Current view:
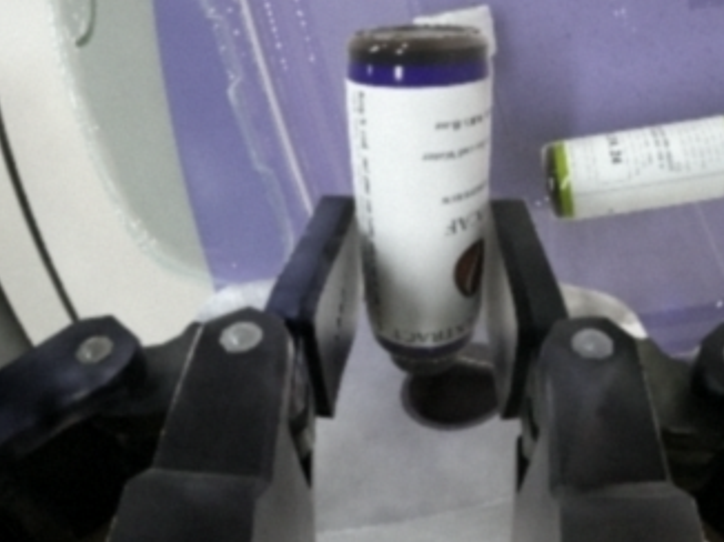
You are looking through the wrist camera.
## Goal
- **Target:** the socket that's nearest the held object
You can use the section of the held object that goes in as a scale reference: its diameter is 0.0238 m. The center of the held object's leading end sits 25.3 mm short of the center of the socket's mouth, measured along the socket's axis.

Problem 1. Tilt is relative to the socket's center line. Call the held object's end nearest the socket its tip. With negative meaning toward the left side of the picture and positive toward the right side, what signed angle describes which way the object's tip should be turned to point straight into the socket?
+12.9°
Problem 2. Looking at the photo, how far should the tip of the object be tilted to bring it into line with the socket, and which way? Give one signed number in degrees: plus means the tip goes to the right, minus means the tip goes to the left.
12.9°
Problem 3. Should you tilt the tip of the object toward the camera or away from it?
toward
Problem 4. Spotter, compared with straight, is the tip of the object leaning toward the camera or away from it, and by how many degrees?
Away from the camera, 6.3°
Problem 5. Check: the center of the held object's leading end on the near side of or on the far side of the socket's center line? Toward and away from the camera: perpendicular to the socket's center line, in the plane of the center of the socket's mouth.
near side
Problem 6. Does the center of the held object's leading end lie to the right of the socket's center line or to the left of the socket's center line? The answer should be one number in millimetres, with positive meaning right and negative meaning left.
-5
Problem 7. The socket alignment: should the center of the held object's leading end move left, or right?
right
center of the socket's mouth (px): [459, 383]
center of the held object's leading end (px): [424, 350]
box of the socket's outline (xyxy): [407, 347, 511, 424]
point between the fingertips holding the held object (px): [423, 240]
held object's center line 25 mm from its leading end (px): [422, 262]
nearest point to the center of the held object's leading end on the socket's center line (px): [437, 316]
